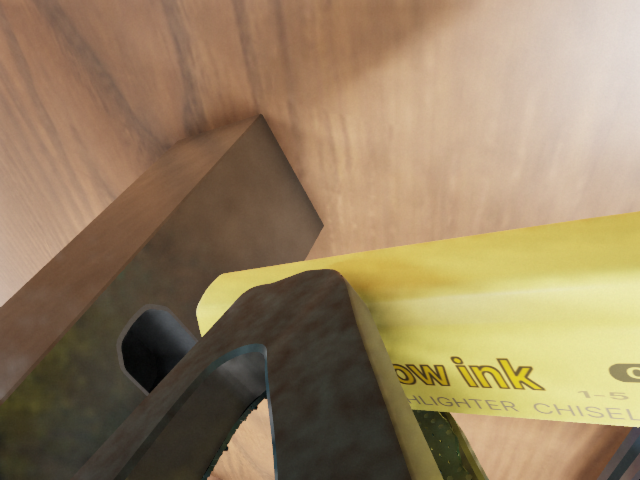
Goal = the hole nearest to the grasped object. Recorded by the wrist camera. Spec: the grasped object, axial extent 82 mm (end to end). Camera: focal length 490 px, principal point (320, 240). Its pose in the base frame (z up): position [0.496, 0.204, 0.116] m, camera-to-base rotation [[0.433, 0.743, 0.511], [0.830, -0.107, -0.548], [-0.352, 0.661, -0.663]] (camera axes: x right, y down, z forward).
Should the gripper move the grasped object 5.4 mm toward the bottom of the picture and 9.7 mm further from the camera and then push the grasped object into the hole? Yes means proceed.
No. Swing the grasped object's back end 8° further from the camera, pivoting on its leading end. Then make that move, and guide it straight in.

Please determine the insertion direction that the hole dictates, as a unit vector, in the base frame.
[0.00, -1.00, 0.00]

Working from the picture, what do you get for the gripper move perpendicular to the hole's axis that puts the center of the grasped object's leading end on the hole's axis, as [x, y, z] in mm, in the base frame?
[11.0, 0.0, -1.5]

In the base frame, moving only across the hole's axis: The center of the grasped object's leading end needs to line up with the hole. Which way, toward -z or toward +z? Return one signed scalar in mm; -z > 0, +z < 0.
1.5
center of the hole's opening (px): (170, 362)
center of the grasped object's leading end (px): (250, 336)
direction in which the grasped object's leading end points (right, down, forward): [-0.74, 0.15, 0.65]
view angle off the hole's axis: 40°
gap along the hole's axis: 32.0 mm
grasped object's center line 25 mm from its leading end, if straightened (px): (380, 336)
